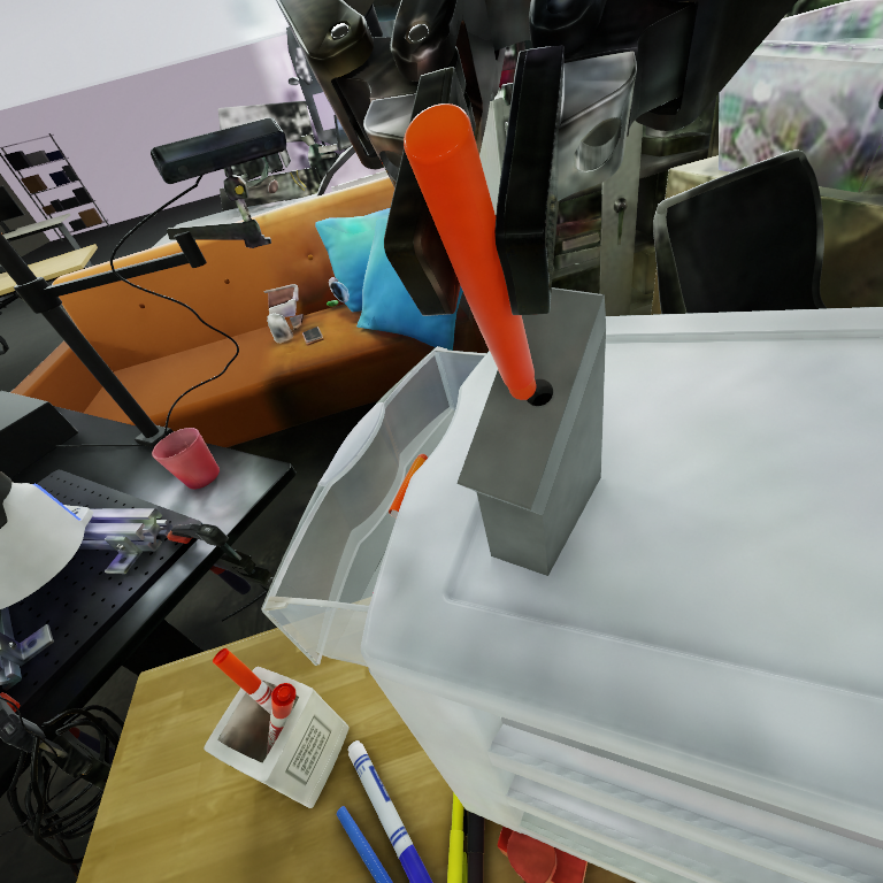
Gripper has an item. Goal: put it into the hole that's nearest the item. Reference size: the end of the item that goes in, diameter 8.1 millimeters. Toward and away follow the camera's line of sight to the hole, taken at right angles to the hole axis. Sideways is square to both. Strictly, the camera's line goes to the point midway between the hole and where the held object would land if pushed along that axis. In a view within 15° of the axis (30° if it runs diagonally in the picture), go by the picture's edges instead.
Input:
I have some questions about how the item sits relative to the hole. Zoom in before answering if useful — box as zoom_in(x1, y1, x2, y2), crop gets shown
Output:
zoom_in(460, 350, 580, 470)
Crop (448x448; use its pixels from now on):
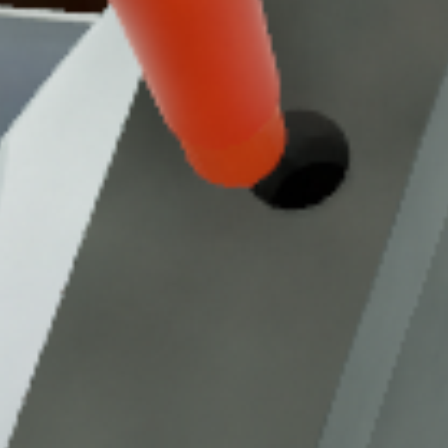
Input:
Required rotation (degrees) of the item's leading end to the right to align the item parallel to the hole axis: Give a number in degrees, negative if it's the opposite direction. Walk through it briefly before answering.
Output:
Leading end at (248, 177)
30 mm back along its center line: (200, 38)
If it were straight, that would be at (167, 44)
The difference has a component of 31.4 px to the right
At about 14.57 px/mm, that's 31.4 / 14.57 = 2.2 mm
Its rear end leans asin(2.2 / 30) = 4° that way, so its leading end points to the left
Answer: 4
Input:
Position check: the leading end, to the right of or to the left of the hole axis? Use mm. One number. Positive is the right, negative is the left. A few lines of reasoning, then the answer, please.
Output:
Leading end at (248, 177), hole at (295, 159)
Gap along the axis ≈ 1.2 mm
Pushed straight in, it lands at (250, 182)
Its miss has a component of 49.9 px to the left
Scale that way ≈ 11.76 px/mm
Offset = 49.9 / 11.76 = 4.2 mm
Answer: -4.2
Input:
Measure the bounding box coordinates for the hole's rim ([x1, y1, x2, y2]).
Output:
[242, 109, 349, 209]
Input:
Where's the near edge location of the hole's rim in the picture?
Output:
(319, 203)
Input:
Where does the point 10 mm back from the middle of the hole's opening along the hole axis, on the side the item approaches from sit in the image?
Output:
(275, 119)
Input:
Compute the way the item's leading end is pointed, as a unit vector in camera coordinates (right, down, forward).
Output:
[0.29, 0.23, 0.93]
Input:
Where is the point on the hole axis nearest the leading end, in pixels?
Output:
(292, 154)
